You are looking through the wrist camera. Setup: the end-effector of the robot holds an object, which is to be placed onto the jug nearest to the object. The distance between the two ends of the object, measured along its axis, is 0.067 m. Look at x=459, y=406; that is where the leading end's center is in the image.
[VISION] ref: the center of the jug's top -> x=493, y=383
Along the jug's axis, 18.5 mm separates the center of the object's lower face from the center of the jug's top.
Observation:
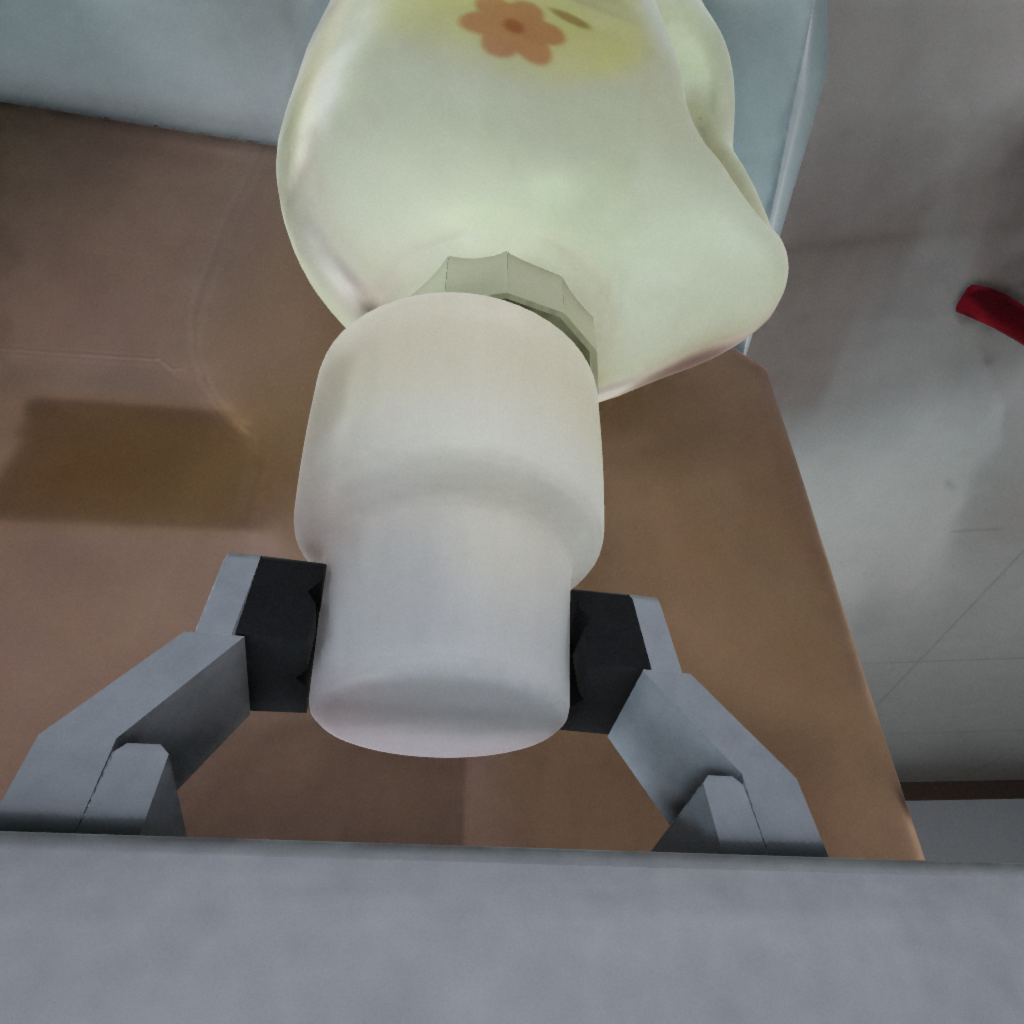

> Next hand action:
Move the object 7.4 mm right and 10.5 mm away from the camera. Then slide it straight on.
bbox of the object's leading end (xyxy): [319, 287, 596, 490]
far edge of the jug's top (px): x=488, y=453
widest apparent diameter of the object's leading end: 278 px
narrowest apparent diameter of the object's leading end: 201 px
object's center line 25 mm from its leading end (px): x=453, y=500
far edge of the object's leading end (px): x=458, y=490
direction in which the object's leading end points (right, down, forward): [0.00, -0.80, 0.59]
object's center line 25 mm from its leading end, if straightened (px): x=453, y=501
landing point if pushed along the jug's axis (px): x=463, y=347
